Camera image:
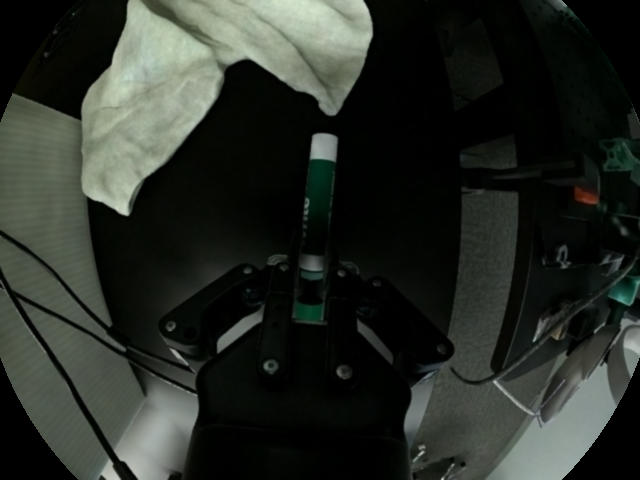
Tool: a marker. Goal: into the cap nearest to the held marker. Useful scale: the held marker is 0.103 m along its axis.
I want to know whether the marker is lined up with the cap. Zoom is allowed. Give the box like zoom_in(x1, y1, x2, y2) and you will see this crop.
zoom_in(230, 180, 380, 330)
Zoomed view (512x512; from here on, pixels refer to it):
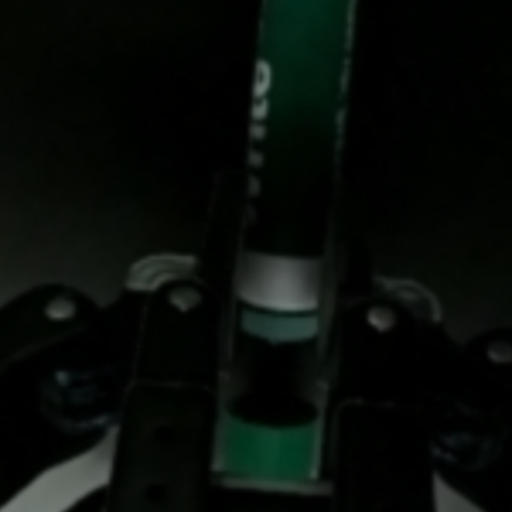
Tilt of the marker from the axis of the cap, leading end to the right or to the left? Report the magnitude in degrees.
left, 1°
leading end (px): (276,344)
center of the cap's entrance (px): (272,409)
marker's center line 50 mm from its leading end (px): (299,107)
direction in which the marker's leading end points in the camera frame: [-0.10, 0.98, 0.14]
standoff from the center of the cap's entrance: 0.0154 m
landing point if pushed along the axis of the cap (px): (271,411)
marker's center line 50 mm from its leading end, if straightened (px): (296,106)
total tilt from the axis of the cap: 1°
